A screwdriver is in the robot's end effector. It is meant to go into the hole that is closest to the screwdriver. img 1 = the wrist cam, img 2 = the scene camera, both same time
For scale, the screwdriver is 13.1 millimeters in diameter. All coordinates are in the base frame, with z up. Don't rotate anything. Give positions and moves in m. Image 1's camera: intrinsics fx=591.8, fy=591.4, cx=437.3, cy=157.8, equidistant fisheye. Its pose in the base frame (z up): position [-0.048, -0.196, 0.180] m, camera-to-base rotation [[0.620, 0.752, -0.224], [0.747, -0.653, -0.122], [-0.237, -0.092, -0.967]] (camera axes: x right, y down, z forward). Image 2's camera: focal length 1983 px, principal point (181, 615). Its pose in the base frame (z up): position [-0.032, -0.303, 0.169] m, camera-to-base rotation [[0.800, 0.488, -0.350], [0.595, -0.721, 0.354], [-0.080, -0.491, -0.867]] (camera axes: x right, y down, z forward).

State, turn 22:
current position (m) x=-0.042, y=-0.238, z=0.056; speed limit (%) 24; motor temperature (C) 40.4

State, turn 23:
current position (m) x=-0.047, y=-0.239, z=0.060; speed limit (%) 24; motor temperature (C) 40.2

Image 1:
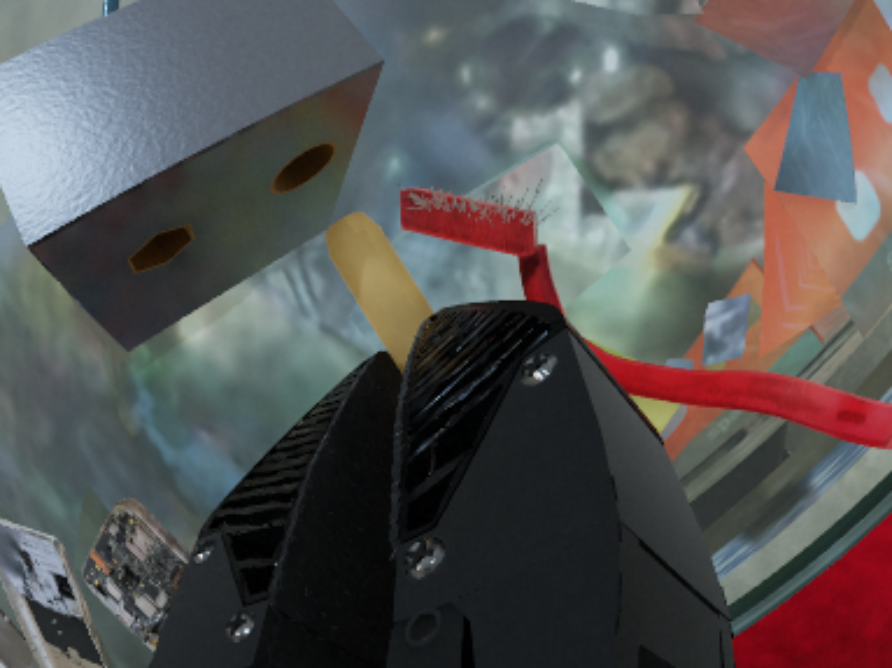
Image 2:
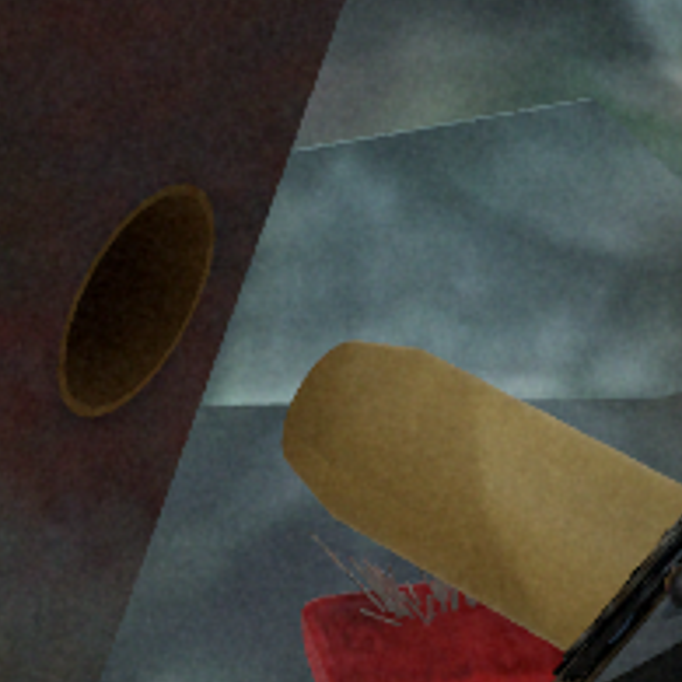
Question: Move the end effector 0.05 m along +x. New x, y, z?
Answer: x=0.003, y=-0.239, z=0.060
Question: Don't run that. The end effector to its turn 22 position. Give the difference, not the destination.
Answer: x=0.005, y=0.001, z=-0.004
